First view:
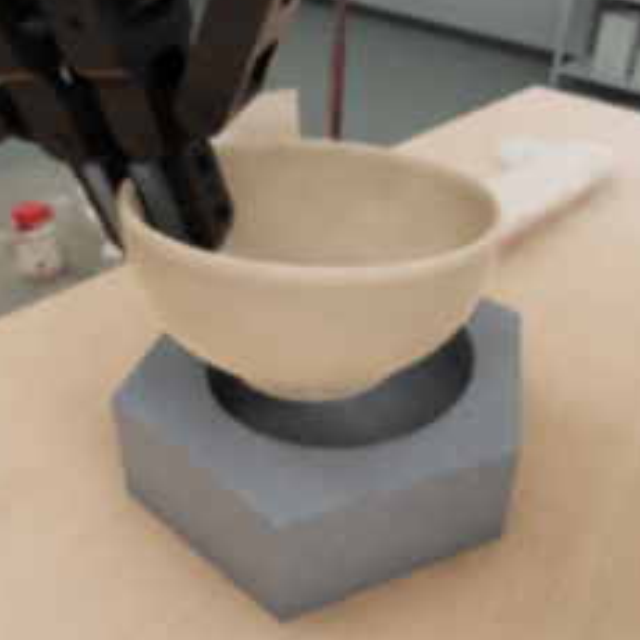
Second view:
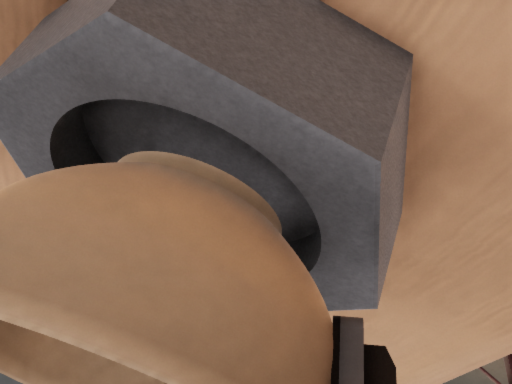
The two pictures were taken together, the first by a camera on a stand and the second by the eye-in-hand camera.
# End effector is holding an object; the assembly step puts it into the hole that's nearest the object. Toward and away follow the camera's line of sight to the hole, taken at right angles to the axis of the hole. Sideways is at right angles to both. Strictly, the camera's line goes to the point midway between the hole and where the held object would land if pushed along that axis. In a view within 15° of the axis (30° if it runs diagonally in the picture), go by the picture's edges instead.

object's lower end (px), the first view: (317, 351)
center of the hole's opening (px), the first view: (346, 348)
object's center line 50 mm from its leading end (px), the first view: (325, 199)
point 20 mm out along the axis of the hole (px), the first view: (348, 296)
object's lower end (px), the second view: (196, 206)
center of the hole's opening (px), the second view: (181, 208)
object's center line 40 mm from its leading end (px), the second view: (134, 345)
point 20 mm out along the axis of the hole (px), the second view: (151, 266)
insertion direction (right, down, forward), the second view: [0.33, -0.75, 0.57]
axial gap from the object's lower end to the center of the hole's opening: 0.0026 m
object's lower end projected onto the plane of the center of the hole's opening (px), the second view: (200, 199)
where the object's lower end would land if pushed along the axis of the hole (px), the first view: (317, 358)

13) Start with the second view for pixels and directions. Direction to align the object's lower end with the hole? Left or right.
left

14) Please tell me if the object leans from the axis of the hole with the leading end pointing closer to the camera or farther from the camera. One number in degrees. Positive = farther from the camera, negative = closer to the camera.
-5

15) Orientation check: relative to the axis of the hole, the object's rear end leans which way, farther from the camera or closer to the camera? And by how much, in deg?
farther, 5°

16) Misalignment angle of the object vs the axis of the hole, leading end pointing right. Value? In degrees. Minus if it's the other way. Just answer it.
-3

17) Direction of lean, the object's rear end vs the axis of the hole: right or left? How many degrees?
right, 3°

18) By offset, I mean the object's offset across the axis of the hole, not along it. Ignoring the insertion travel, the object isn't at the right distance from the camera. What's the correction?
Move it farther from the camera.

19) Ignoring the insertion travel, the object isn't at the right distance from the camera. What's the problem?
It's too close to the camera.

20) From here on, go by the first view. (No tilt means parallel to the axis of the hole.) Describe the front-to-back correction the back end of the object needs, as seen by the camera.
Leaning toward the camera

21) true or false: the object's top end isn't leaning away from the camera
false
